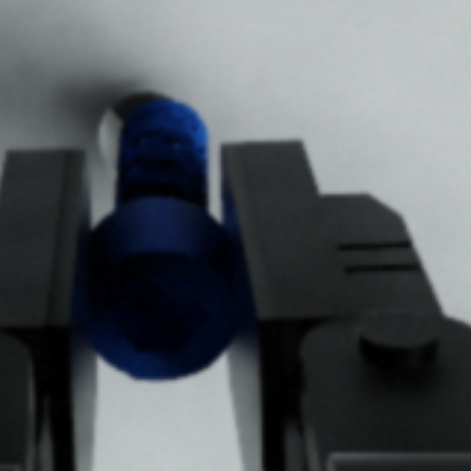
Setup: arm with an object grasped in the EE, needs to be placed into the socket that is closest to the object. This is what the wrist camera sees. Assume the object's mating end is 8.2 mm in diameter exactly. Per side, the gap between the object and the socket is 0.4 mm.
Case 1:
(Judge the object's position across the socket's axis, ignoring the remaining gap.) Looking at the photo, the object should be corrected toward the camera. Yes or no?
No

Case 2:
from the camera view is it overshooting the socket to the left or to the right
to the right

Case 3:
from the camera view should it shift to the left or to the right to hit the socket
to the left

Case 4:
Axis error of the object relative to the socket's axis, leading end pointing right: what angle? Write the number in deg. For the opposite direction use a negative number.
-0.6

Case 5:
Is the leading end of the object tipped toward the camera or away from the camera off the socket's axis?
toward

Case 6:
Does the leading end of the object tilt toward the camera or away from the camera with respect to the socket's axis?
toward

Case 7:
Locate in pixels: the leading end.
(163,136)

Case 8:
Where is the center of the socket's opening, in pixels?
(147,137)

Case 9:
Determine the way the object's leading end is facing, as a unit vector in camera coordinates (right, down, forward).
[0.06, -0.40, 0.91]

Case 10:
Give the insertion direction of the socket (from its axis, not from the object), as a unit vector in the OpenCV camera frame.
[0.06, -0.24, 0.97]

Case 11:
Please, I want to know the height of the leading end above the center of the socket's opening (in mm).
3.7

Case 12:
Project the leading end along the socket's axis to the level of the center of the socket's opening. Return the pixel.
(163,123)
